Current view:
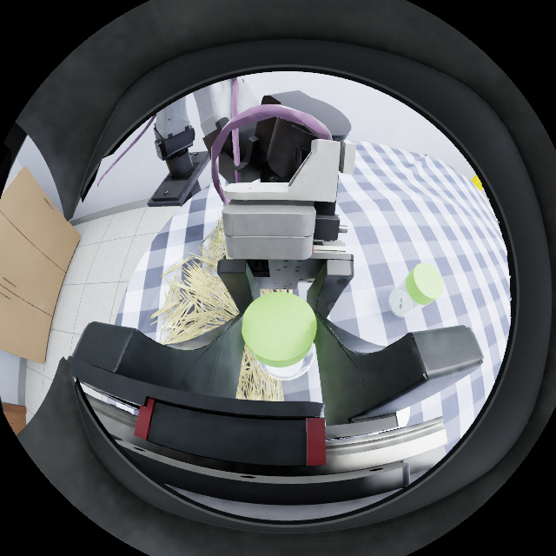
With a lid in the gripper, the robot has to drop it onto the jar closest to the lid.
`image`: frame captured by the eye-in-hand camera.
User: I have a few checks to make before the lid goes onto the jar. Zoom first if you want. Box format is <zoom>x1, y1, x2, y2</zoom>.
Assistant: <zoom>200, 250, 340, 390</zoom>
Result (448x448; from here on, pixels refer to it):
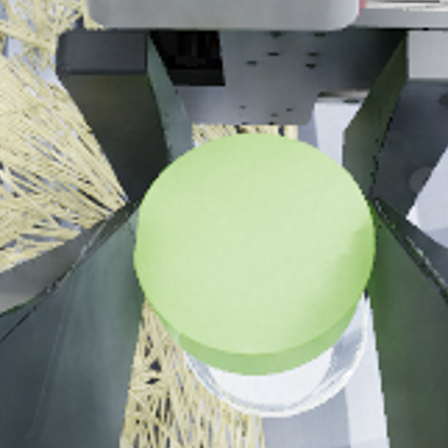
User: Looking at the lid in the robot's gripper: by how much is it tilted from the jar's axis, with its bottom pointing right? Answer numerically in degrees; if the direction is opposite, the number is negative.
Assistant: 2
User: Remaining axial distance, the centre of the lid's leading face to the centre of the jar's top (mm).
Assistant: Can't tell exactly from nearly end-on: roughly 0 to 13 mm. A look from the side would help.
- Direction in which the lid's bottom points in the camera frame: [0.04, 0.58, 0.81]
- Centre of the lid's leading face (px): (256, 272)
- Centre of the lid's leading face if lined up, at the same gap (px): (275, 308)
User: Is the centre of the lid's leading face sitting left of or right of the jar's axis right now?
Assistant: Left
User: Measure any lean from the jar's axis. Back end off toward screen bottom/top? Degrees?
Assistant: Toward screen top, 8°
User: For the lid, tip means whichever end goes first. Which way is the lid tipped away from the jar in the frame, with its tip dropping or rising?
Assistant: dropping
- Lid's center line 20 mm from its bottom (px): (253, 238)
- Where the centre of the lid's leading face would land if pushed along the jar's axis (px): (255, 280)
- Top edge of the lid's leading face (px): (256, 178)
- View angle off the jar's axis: 9 degrees
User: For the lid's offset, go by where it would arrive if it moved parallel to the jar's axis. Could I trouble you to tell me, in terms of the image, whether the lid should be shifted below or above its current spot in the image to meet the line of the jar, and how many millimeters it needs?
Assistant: Below, 8.7 mm
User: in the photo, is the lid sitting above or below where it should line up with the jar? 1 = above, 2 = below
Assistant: 1
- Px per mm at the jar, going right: 4.1
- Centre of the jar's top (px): (273, 315)
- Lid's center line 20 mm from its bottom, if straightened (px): (257, 251)
